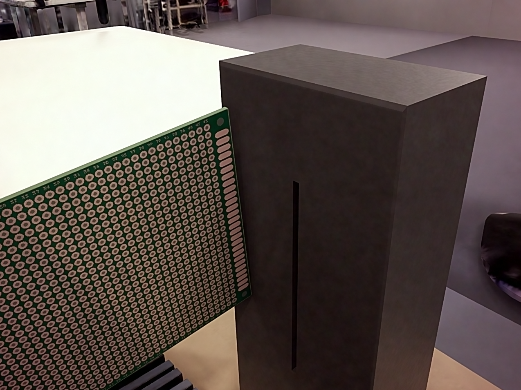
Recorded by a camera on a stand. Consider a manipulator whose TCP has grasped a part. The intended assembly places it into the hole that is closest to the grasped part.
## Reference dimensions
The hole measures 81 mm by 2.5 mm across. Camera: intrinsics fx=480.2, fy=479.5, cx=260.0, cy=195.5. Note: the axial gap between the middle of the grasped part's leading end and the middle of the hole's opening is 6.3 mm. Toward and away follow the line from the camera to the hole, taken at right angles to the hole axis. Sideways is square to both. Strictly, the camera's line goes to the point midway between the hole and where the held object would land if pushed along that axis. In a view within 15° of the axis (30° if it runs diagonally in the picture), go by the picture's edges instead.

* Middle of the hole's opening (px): (294, 288)
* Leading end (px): (240, 214)
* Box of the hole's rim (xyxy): [291, 180, 298, 374]
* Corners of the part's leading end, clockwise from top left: (225, 106), (228, 108), (251, 294), (249, 292)
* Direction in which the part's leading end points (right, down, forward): [0.78, -0.42, 0.47]
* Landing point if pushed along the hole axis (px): (254, 207)
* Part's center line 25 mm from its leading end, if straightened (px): (178, 241)

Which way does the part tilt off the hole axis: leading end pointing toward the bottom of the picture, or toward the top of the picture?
Up

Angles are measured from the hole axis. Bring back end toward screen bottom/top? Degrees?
Toward screen top, 3°

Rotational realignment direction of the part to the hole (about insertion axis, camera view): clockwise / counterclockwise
counterclockwise

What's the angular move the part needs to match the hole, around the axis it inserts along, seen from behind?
5 degrees counterclockwise

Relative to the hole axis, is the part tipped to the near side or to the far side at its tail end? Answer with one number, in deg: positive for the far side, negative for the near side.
8

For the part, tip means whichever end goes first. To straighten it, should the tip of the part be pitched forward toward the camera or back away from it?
The tip should be pitched back away from the camera.
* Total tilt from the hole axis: 8°
